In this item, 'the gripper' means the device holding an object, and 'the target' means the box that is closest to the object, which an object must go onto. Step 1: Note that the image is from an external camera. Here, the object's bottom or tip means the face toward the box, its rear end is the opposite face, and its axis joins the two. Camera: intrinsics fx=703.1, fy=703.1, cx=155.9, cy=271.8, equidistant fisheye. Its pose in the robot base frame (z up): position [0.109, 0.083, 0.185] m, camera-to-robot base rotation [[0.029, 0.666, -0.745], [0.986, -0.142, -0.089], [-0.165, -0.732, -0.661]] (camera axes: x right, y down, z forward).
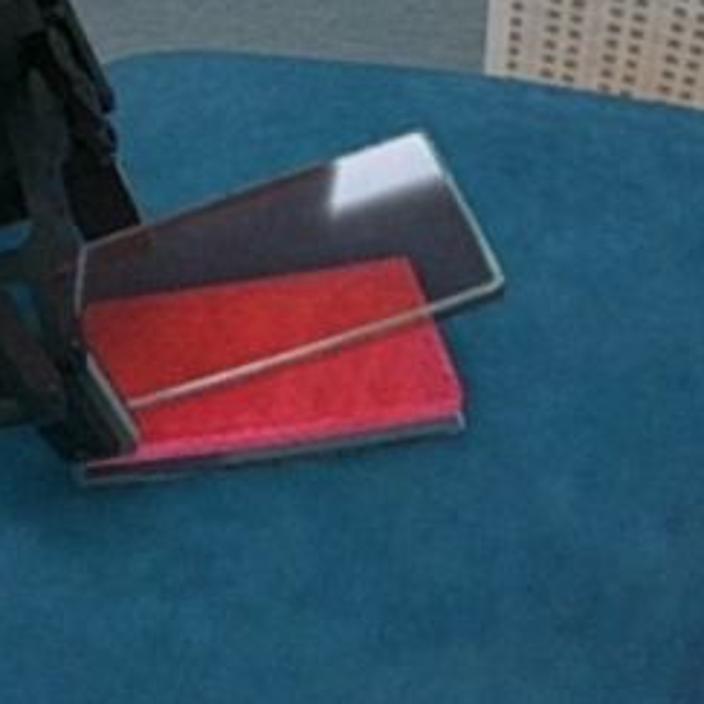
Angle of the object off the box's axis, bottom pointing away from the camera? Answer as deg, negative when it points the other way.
-1
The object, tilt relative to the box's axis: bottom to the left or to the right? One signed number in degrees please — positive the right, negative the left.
16
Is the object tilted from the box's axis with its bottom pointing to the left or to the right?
Right
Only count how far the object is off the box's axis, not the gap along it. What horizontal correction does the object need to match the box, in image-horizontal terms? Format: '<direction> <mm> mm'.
left 3 mm
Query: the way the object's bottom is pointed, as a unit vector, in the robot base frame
[0.03, 0.28, -0.96]
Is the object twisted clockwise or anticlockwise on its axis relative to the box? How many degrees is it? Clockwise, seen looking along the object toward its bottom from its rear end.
1° clockwise
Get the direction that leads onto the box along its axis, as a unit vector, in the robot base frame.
[0.00, 0.00, -1.00]
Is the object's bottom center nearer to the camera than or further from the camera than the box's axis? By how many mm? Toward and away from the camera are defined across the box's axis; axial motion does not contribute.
1 mm nearer
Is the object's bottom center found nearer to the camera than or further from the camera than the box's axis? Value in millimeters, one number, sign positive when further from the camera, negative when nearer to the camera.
-1
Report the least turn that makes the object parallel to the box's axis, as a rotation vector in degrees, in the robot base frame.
[-16, 2, 0]
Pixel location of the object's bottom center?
(264, 272)
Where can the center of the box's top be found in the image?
(260, 346)
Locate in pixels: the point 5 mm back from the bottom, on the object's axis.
(259, 260)
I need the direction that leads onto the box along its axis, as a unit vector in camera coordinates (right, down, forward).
[0.16, 0.73, 0.66]
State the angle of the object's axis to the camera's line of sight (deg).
50
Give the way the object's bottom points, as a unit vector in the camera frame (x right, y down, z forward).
[0.43, 0.68, 0.59]
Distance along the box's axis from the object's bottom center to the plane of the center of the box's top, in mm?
34 mm
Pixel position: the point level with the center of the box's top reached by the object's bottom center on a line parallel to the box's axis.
(270, 347)
